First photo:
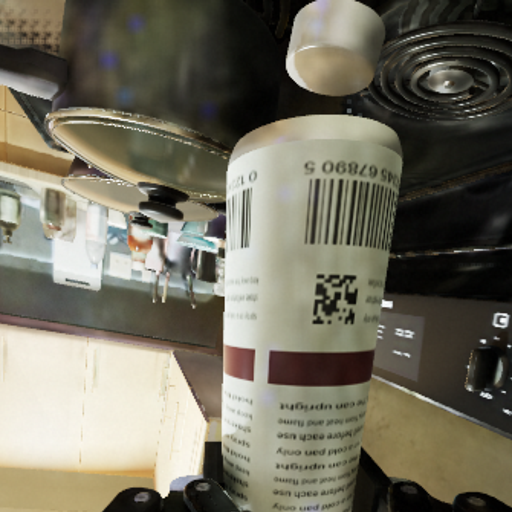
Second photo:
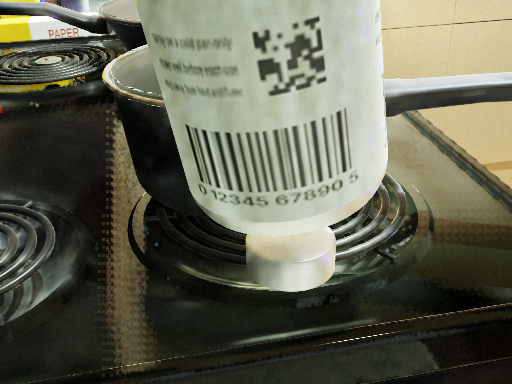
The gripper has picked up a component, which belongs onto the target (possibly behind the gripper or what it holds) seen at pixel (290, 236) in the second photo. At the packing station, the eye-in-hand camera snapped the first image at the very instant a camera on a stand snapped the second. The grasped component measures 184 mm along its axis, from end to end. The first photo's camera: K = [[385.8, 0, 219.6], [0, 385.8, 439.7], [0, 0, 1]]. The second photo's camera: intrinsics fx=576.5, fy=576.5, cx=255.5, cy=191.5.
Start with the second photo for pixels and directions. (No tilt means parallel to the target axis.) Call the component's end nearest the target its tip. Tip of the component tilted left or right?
Right
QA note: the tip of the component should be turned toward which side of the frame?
Left
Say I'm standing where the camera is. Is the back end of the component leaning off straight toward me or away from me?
Toward
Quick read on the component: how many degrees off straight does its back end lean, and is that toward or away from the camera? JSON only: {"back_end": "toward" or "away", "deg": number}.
{"back_end": "toward", "deg": 6}
